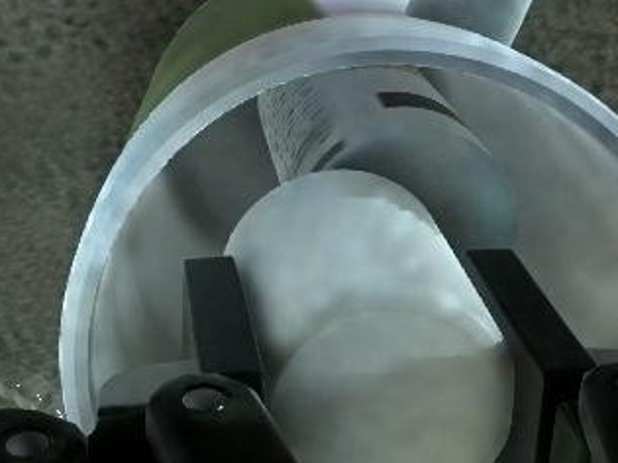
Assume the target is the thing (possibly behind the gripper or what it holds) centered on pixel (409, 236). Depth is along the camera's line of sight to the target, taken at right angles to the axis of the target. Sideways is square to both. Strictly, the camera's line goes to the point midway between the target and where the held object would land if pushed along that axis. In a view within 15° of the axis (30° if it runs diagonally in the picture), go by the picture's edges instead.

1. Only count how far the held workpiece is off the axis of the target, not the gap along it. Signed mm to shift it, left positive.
-13.2 mm
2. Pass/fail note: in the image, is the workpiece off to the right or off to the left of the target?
Off to the left
